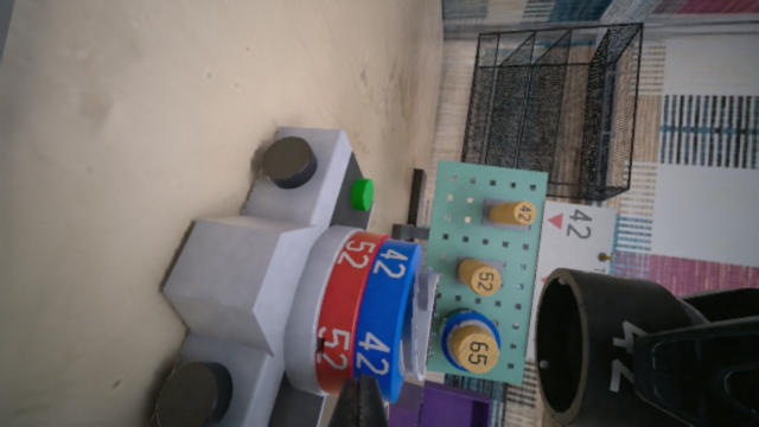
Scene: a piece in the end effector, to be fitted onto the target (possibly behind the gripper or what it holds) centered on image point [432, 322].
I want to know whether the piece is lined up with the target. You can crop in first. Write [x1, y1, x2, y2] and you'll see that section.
[370, 67, 730, 427]
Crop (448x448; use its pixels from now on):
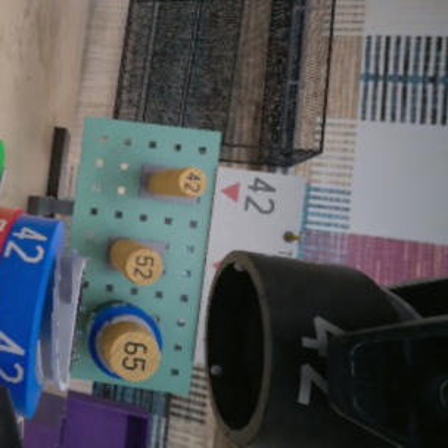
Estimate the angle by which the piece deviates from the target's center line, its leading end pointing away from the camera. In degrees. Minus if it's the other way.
-1
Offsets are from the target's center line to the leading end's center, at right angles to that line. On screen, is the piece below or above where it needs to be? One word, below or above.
above
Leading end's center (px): [229, 340]
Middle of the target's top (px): [77, 318]
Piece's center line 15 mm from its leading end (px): [290, 351]
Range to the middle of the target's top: 12.8 cm
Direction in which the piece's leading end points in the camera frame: [-0.97, -0.12, 0.23]
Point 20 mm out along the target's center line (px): [143, 332]
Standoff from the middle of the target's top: 41.9 mm
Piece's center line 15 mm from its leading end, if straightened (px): [291, 352]
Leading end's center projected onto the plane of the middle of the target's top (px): [77, 309]
